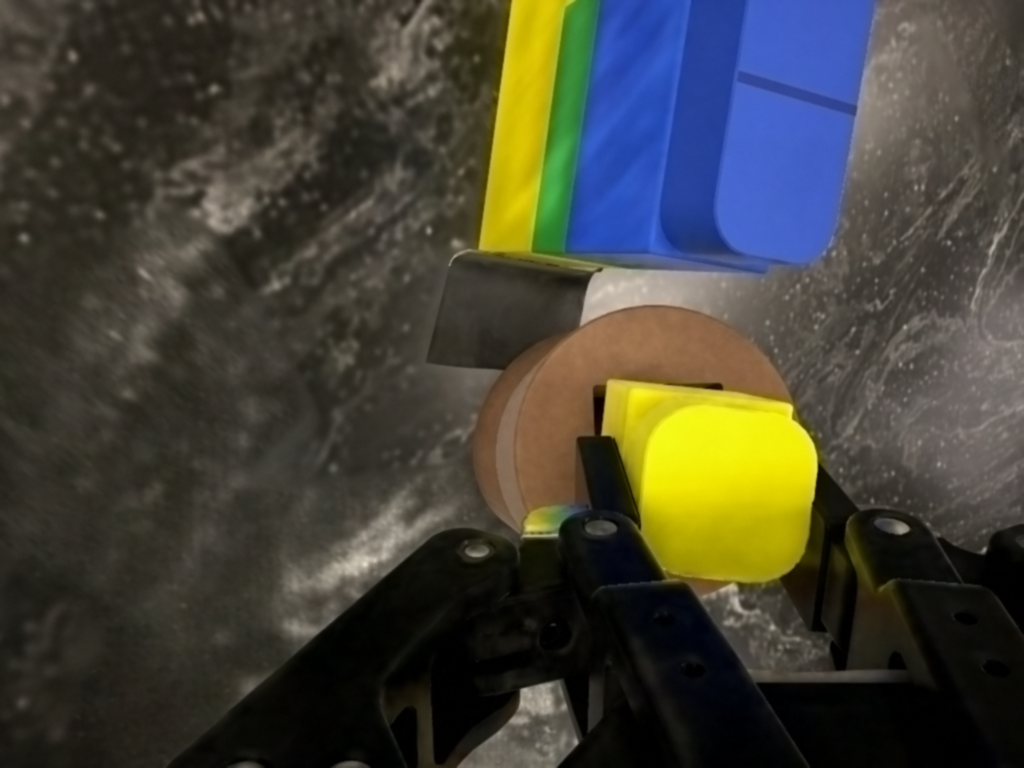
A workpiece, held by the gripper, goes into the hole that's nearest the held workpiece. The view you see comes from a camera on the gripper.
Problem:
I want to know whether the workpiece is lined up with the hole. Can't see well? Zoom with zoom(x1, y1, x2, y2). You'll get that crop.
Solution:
zoom(490, 280, 850, 640)
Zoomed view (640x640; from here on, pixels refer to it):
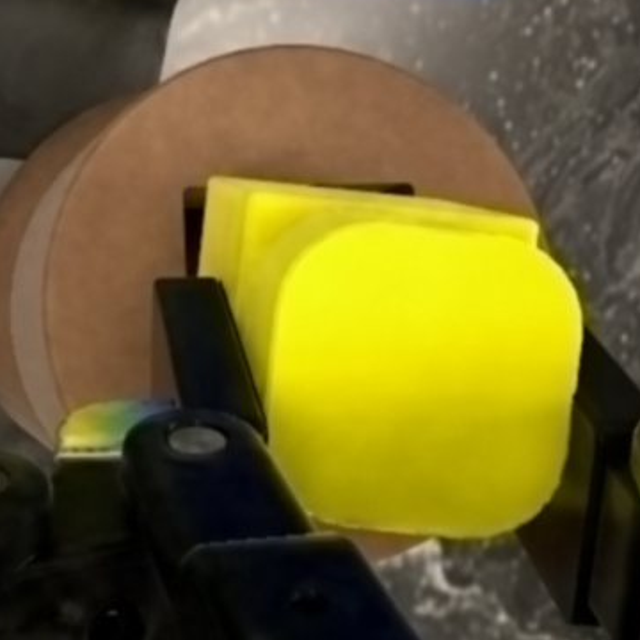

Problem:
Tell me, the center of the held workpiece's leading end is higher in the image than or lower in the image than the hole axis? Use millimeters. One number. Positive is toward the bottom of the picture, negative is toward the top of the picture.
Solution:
0.3

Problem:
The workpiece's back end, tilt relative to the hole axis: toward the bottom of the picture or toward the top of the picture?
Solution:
Down

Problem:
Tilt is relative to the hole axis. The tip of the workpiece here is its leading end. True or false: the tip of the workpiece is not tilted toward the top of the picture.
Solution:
False

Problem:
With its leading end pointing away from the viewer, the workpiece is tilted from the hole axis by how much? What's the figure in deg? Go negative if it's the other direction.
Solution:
7

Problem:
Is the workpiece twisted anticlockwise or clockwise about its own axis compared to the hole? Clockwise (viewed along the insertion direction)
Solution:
Clockwise

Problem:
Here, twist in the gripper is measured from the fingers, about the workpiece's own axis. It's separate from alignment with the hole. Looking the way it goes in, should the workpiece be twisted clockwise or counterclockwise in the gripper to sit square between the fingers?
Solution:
It should be twisted counterclockwise in the gripper.

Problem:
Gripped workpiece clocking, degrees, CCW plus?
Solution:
-6°

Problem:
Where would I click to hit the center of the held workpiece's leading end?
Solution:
(313, 305)

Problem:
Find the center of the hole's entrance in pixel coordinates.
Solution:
(304, 303)

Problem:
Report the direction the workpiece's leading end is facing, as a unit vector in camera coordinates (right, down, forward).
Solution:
[0.00, -0.05, 1.00]

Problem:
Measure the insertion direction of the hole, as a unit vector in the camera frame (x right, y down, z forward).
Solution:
[-0.10, 0.10, 0.99]

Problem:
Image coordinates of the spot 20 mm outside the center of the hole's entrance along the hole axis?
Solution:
(351, 299)

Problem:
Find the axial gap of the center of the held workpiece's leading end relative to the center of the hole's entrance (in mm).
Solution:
5.1

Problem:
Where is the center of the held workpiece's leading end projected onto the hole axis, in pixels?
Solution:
(315, 302)

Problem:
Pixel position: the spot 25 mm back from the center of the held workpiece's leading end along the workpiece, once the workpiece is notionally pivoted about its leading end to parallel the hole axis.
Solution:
(376, 299)

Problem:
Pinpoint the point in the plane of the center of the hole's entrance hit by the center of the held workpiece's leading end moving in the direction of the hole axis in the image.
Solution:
(302, 305)
